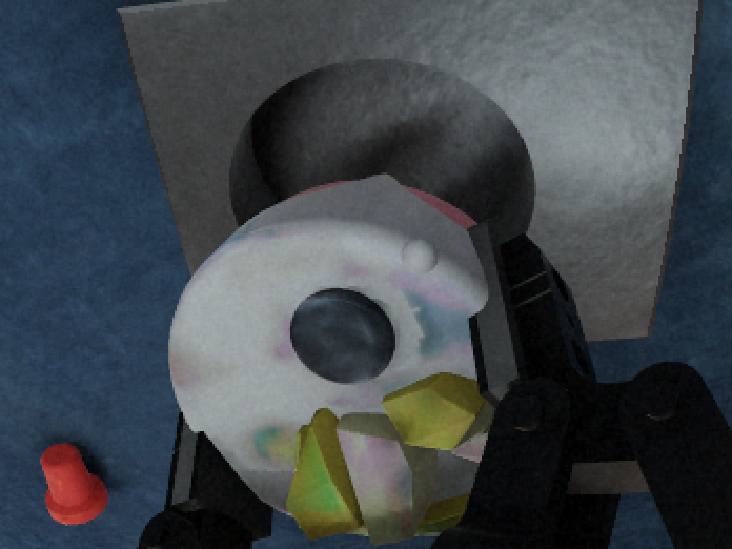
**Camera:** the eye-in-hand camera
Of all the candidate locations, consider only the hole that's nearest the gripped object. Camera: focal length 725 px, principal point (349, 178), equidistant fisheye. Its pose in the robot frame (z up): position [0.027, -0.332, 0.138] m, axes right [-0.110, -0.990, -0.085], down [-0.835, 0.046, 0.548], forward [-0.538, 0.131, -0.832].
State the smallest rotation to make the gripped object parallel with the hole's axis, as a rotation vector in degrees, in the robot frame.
[8, -16, 0]
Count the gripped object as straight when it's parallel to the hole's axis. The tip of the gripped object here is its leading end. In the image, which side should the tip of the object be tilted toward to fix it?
Left
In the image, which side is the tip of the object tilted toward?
Right
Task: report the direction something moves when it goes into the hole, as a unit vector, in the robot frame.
[0.00, 0.00, -1.00]
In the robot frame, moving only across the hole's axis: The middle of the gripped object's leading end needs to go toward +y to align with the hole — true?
no
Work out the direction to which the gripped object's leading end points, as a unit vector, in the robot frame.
[-0.27, -0.14, -0.95]
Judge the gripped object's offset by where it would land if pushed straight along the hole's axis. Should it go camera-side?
Yes.
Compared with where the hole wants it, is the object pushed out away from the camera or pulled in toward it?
Pushed out
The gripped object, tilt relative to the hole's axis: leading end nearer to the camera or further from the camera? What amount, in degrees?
further, 14.4°
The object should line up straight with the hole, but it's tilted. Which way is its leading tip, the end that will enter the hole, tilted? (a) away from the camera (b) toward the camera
a
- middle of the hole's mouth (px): (380, 200)
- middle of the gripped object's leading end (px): (374, 326)
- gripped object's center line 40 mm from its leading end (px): (322, 438)
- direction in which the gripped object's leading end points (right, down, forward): [0.25, -0.30, 0.92]
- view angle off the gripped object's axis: 32.1°
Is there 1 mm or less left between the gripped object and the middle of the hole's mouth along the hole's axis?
no
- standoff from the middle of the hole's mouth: 25.6 mm
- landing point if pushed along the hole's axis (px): (380, 252)
